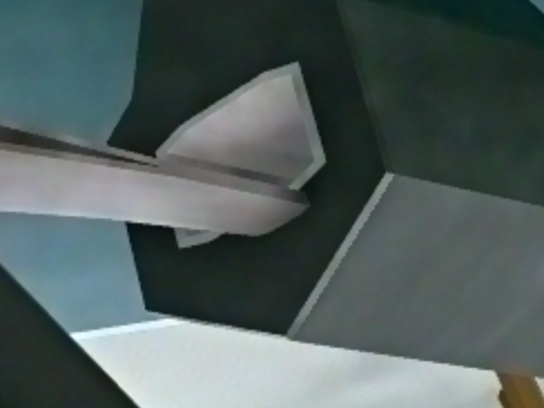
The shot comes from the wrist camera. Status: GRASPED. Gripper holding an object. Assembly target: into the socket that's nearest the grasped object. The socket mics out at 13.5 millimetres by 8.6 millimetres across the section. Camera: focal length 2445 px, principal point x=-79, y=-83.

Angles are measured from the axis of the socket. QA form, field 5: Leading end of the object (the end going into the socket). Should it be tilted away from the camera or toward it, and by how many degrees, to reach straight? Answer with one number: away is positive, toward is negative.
-7°
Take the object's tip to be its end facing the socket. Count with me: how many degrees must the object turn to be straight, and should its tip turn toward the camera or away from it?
7 degrees, toward the camera.
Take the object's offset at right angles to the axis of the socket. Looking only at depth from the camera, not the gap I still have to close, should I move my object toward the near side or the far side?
Toward the far side.
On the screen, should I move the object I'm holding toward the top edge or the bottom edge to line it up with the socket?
top
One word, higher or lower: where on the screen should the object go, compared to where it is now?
higher
